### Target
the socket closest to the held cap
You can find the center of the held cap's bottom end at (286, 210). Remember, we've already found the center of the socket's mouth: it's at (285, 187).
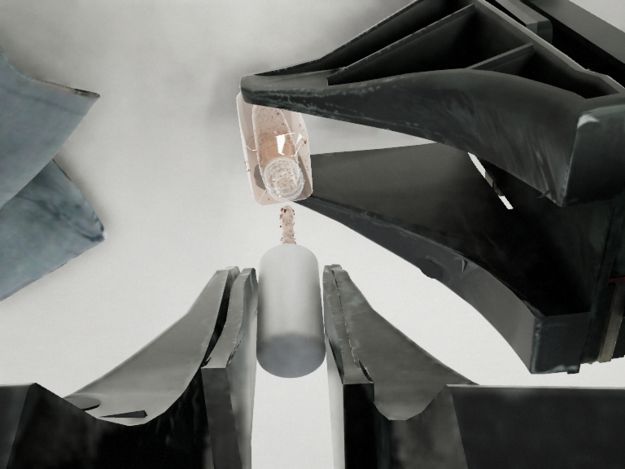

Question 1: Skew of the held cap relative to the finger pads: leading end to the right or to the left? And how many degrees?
left, 1 degree
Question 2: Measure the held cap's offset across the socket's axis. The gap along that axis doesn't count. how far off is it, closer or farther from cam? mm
closer, 0.8 mm
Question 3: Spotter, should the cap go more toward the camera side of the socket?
No
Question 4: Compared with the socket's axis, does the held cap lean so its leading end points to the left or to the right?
right
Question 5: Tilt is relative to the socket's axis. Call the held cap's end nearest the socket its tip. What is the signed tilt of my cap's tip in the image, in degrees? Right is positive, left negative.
7°
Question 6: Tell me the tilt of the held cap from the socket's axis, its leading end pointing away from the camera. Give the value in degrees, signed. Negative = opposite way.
-2
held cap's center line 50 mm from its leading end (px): (290, 343)
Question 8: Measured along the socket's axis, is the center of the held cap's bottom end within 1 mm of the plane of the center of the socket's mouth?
no
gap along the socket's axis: 13.8 mm
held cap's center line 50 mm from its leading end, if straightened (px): (317, 332)
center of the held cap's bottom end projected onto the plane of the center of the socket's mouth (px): (280, 185)
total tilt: 7 degrees
